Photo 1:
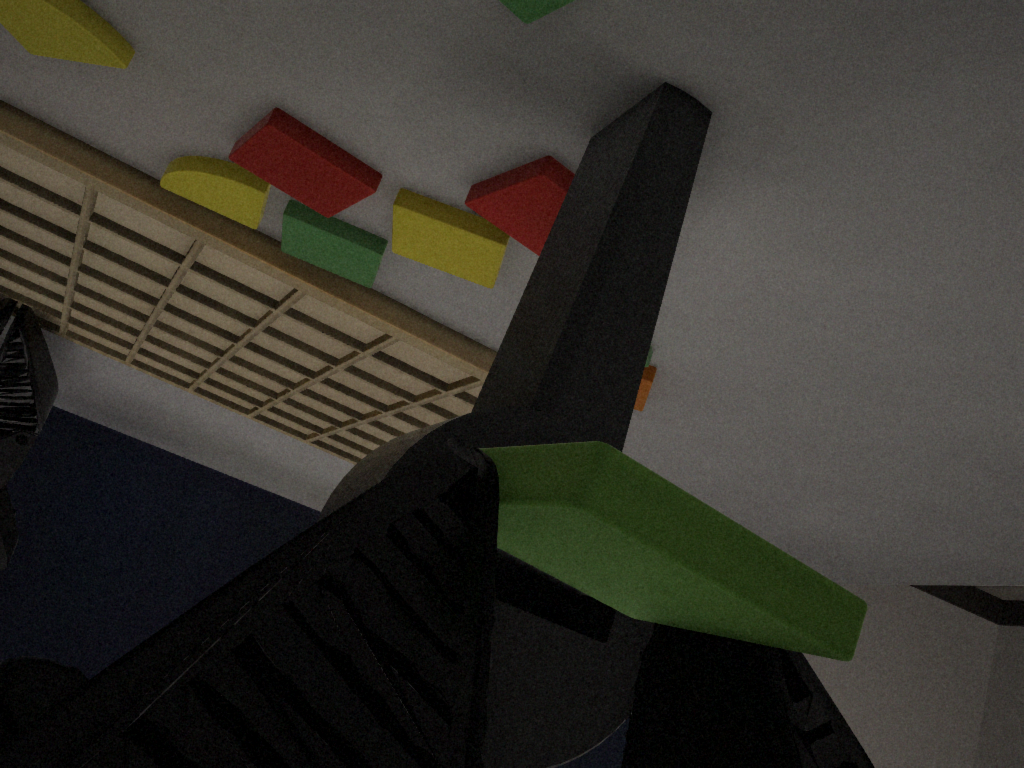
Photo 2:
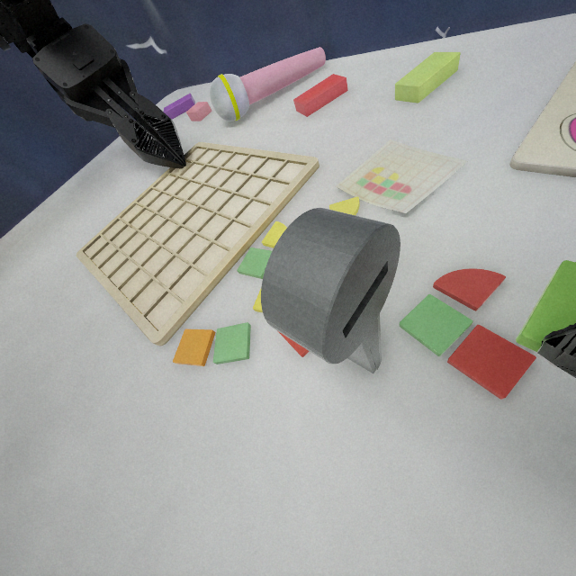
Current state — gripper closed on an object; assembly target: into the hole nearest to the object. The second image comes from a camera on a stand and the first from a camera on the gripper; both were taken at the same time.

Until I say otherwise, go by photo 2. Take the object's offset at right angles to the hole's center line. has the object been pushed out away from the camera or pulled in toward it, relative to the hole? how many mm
pushed out away from the camera, 7.9 mm
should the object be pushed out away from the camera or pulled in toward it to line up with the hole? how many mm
pulled in toward the camera, 7.9 mm
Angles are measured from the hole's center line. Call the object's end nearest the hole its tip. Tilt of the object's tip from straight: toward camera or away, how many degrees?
Away, 4°
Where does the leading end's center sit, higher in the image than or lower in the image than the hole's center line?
higher
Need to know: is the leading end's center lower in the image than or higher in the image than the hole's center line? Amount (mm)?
15.5 mm higher
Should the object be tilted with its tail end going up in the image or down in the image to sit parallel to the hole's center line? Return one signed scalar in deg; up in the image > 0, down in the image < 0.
4
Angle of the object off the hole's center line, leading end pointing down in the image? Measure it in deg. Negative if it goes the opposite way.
-4
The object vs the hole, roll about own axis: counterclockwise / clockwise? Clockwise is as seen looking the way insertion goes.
clockwise
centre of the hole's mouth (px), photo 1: [526, 585]
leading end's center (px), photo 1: [534, 539]
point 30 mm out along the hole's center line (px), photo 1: [659, 595]
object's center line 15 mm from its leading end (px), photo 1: [639, 549]
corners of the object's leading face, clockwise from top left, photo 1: [424, 450], [649, 574], [633, 619], [402, 498]
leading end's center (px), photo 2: [539, 299]
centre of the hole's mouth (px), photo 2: [366, 298]
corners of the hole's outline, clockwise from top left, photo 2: [387, 260], [387, 271], [345, 338], [342, 330]
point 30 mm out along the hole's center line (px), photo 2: [481, 348]
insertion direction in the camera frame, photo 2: [-0.75, -0.37, 0.55]
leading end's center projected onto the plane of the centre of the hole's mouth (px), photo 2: [393, 254]
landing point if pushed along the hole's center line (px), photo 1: [399, 541]
